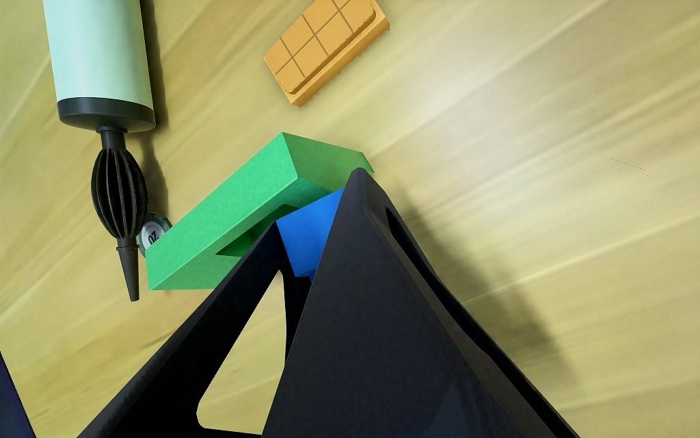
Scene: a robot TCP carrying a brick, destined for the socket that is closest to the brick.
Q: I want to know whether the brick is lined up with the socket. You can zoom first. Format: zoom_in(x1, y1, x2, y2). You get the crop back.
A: zoom_in(140, 0, 570, 430)
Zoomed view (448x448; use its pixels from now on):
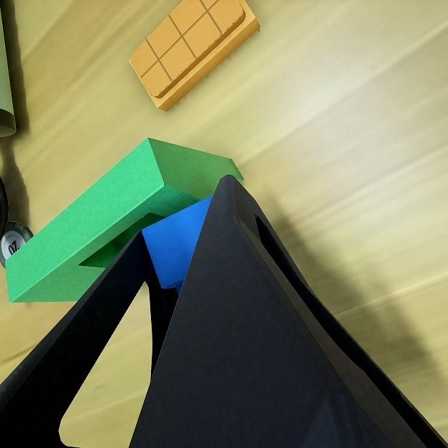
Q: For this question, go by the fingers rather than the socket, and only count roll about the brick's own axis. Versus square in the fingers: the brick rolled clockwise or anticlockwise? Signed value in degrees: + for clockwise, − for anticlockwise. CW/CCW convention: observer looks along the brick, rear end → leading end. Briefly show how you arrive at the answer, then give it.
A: Across its leading end, its midline runs from x=151, y=233 to x=238, y=192
Square in the fingers, that would run from x=158, y=235 to x=234, y=189
So it's rolled about 15° clockwise
=> 15
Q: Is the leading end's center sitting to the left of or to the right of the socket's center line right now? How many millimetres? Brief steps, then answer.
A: Leading end at x=193, y=213, socket at x=134, y=244
Gap along the axis ≈ 3.0 mm
Pushed straight in, it lands at x=191, y=205
Its miss has a component of 66.1 px to the right
Scale that way ≈ 2.97 px/mm
Offset = 66.1 / 2.97 = 22.3 mm
=> Right, 22.3 mm
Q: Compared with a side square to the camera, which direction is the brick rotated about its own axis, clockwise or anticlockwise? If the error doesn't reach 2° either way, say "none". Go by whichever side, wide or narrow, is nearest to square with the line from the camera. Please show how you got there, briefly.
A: Across its leading end, its midline runs from x=151, y=233 to x=238, y=192
Square to the camera, that would run from x=148, y=231 to x=239, y=195
So it's rolled about 12° anticlockwise
=> Anticlockwise
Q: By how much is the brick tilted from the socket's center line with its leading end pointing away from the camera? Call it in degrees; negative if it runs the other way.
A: -8
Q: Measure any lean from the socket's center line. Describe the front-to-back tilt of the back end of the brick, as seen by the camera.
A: Leaning away from the camera
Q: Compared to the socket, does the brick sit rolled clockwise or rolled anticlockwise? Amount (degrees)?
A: Clockwise, 15°
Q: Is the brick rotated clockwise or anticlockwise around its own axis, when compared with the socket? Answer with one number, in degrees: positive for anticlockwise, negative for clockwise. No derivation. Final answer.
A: -15
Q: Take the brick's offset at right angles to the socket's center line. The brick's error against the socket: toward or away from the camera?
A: Toward
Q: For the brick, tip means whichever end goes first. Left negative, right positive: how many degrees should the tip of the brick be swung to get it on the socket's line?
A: 2°
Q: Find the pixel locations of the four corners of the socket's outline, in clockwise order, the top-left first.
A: x=77, y=265, x=149, y=211, x=189, y=224, x=122, y=269
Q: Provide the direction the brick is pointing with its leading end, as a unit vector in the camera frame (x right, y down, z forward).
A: [-0.37, -0.89, 0.26]
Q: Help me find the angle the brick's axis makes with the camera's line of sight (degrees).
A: 71°
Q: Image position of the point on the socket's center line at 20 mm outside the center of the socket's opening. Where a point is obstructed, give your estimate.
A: x=148, y=297
